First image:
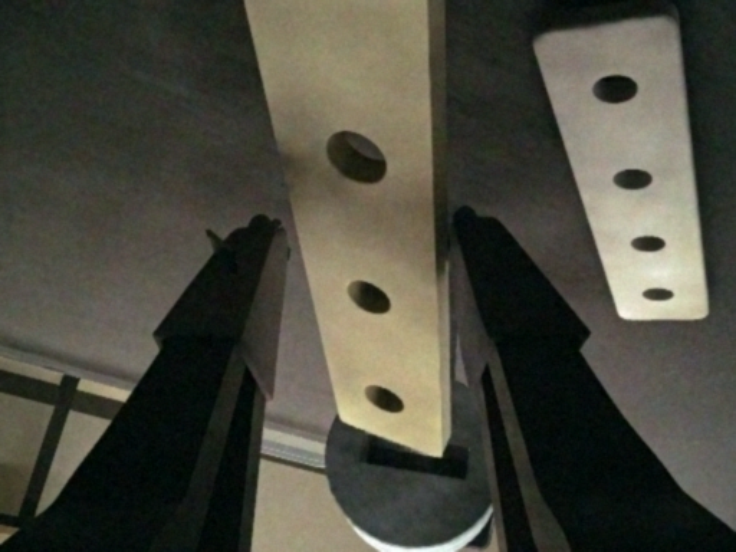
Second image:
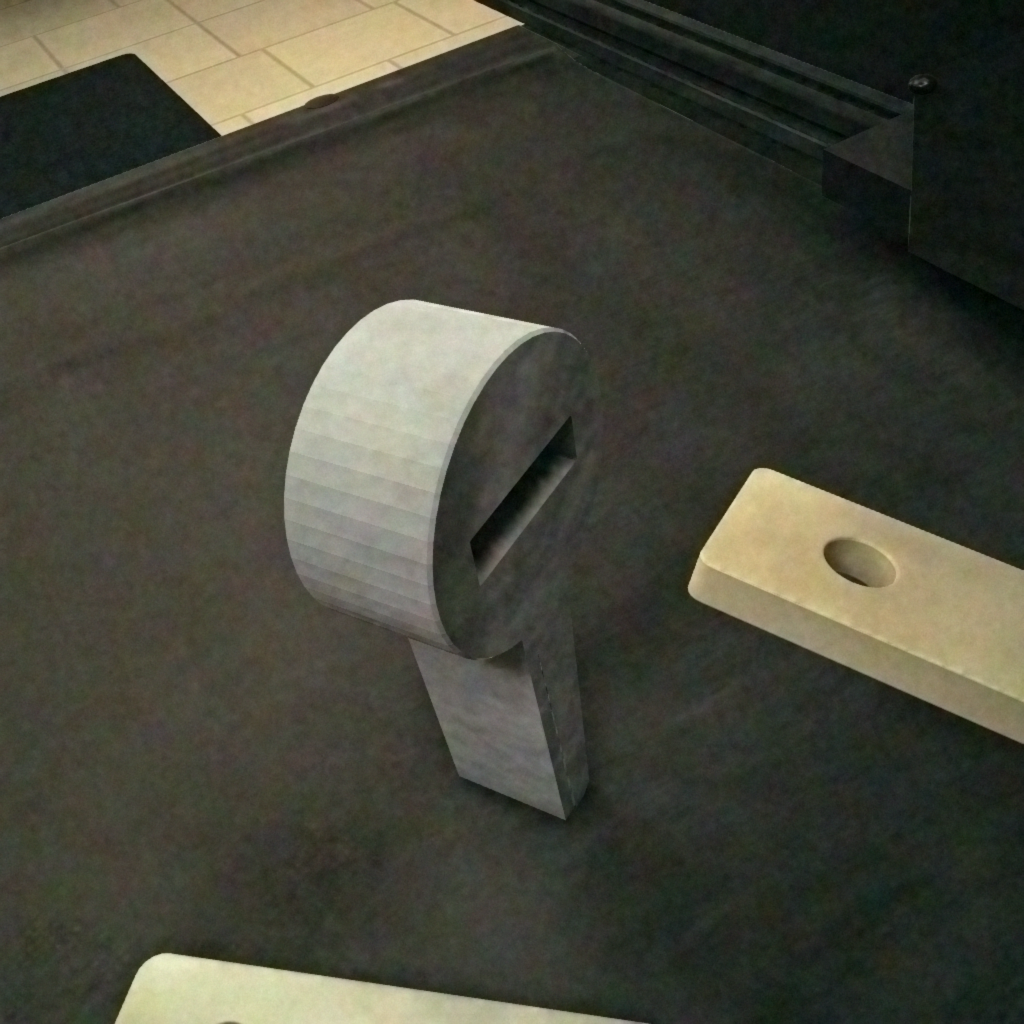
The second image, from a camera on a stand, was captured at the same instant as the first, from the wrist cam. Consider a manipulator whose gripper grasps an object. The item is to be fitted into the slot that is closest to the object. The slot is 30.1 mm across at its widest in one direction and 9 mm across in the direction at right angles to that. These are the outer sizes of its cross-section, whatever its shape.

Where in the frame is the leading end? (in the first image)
(395, 430)

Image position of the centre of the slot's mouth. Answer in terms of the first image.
(414, 454)

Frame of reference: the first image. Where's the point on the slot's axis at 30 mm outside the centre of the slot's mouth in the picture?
(410, 426)

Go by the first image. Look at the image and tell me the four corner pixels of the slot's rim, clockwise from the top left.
(364, 430), (469, 447), (465, 479), (358, 462)

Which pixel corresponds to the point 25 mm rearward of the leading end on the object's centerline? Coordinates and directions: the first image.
(389, 374)

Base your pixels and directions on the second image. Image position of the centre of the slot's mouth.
(527, 497)

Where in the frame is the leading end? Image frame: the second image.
(719, 525)

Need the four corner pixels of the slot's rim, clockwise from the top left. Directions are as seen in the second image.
(571, 414), (577, 459), (480, 587), (469, 541)

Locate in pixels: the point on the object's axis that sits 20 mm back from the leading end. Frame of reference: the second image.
(858, 584)

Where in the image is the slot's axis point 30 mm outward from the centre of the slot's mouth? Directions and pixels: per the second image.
(716, 550)

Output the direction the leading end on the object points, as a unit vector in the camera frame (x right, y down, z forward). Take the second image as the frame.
[-0.89, -0.39, 0.24]

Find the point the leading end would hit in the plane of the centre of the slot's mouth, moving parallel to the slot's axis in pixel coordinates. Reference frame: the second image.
(537, 476)

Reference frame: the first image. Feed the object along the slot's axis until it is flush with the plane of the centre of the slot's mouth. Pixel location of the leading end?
(401, 457)

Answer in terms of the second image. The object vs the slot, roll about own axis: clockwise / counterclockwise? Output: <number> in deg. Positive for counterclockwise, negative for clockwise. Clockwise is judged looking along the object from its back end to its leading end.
-13

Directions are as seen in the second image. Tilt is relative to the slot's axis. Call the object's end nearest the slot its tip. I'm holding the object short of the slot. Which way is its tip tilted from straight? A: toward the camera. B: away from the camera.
A

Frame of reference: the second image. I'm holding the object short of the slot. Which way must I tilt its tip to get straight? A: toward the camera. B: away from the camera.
B

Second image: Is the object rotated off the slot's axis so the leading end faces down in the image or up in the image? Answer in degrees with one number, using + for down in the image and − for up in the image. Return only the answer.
-8

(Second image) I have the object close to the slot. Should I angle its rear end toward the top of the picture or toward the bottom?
Top

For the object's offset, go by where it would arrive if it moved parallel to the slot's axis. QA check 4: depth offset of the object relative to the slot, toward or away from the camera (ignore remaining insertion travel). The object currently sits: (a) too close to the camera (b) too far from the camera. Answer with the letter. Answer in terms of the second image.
b

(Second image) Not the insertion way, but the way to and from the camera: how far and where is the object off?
1.4 mm too far from the camera

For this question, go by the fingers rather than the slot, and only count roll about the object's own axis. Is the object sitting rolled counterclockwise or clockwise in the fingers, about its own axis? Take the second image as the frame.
clockwise

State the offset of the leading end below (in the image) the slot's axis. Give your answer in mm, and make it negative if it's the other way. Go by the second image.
-3.4

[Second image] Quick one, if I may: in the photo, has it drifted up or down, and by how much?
Up, 3.4 mm
